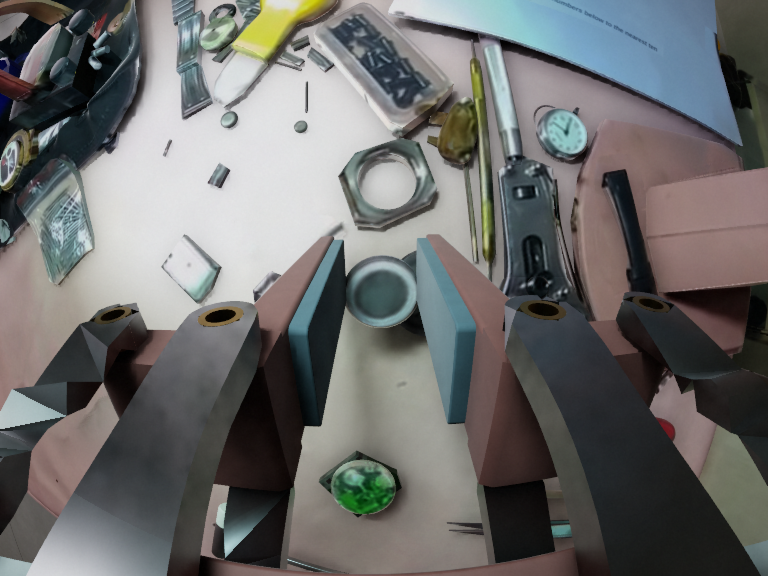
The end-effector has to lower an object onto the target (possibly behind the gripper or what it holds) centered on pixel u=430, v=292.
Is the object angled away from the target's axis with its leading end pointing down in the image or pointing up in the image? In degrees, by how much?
Hard to tell from this view: probably between 42 deg up and 14 deg up. A closer look or another angle would help.

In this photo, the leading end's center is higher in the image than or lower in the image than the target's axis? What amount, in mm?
Higher, 0.6 mm

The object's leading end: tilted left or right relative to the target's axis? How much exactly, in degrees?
Can't tell exactly from this view: somewhere between 14 deg left and 15 deg right. A closer look or another angle would help.

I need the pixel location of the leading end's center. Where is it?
(381, 291)

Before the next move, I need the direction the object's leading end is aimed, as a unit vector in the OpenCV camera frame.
[-0.02, -0.34, 0.94]

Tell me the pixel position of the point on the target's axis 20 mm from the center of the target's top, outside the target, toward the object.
(438, 292)

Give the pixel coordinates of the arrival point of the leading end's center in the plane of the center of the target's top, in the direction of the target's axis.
(381, 291)
